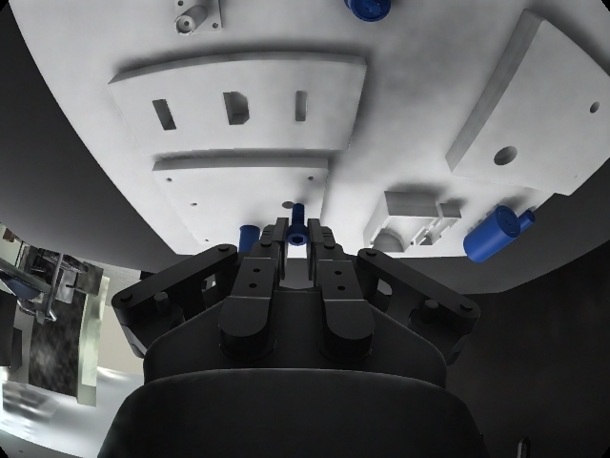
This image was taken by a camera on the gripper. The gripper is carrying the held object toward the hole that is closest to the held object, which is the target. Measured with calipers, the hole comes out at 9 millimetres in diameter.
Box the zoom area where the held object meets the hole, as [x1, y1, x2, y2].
[240, 150, 340, 250]
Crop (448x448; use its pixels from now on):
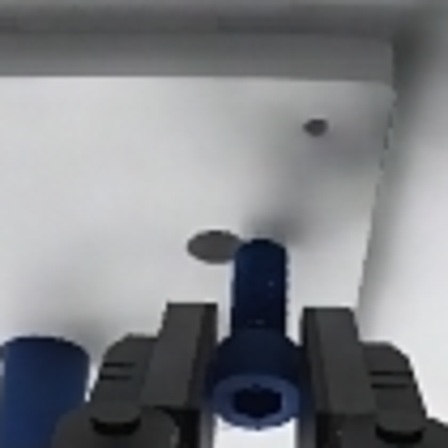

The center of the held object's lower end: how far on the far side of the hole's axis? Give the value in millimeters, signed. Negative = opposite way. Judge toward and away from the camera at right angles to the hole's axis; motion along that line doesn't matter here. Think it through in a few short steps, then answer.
Leading end at (260, 255), hole at (216, 247)
Gap along the axis ≈ 2.4 mm
Pushed straight in, it lands at (261, 242)
Its miss has a component of 6.3 px toward the camera
Scale that way ≈ 3.57 px/mm
Offset = 6.3 / 3.57 = 1.8 mm
Answer: -1.8

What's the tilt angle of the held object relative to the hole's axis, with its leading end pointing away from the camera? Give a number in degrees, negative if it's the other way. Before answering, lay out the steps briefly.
If it were straight, the held object would be seen about 57° from end-on
It's seen about 44° from end-on
Its back end leans 57 - 44 = 13° toward the camera, so its leading end points away from the camera
Answer: 13

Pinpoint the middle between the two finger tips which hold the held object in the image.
(257, 391)

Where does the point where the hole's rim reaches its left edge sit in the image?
(186, 247)

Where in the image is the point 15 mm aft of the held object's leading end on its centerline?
(258, 329)

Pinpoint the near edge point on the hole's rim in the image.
(216, 231)

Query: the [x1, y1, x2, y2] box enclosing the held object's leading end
[233, 236, 288, 275]

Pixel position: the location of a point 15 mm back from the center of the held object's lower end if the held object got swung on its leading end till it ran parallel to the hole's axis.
(260, 343)

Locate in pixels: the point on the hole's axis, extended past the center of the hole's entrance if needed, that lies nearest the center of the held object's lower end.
(216, 261)
